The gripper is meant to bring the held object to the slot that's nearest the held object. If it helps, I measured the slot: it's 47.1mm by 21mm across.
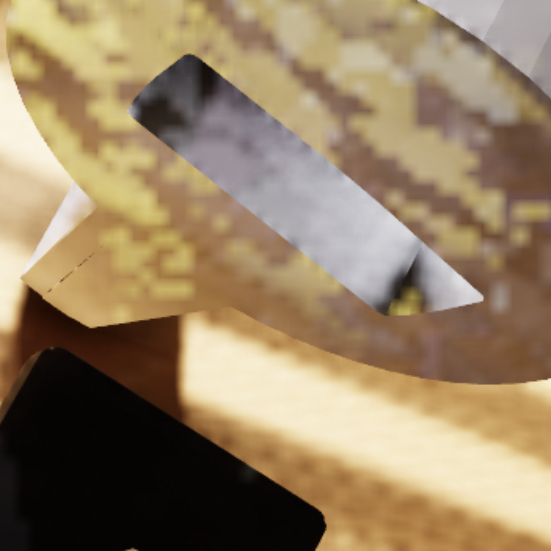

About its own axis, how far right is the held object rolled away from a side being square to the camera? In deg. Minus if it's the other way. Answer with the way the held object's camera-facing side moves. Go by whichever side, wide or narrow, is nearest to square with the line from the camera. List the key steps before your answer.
Across its leading end, its midline runs from [37, 344] to [307, 515]
Square to the camera, that would run from [33, 352] to [321, 514]
So it's rolled about 15° right
Final answer: 15
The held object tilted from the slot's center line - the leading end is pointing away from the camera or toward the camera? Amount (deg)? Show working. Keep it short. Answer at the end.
If it were straight, the held object would be seen about 74° from end-on
It's seen about 79° from end-on
Its back end leans 79 - 74 = 5° away from the camera, so its leading end points toward the camera
Final answer: Toward, 5°
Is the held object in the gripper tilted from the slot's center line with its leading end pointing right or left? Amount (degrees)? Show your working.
Leading end at [178, 433]
10 mm back along its center line: [141, 499]
If it were straight, that would be at [143, 499]
The difference has a component of 1.5 px left
At about 7.63 px/mm, that's 1.5 / 7.63 = 0.2 mm
Its back end leans asin(0.2 / 10) = 1° that way, so its leading end points right
Final answer: Right, 1°
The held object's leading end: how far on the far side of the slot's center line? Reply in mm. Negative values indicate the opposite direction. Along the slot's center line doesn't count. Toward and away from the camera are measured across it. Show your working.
Leading end at [178, 433], slot at [304, 201]
Gap along the axis ≈ 28.3 mm
Pushed straight in, it lands at [273, 254]
Its miss has a component of 61.3 px away from the camera
Scale that way ≈ 3.56 px/mm
Offset = 61.3 / 3.56 = 17.2 mm
Final answer: 17.2
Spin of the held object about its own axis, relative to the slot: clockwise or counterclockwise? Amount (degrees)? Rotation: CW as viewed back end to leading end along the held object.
Counterclockwise, 6°
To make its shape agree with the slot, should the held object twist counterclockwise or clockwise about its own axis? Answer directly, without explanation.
Clockwise
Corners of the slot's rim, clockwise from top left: [116, 105], [194, 47], [492, 298], [389, 321]
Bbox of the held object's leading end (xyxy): [37, 341, 329, 517]
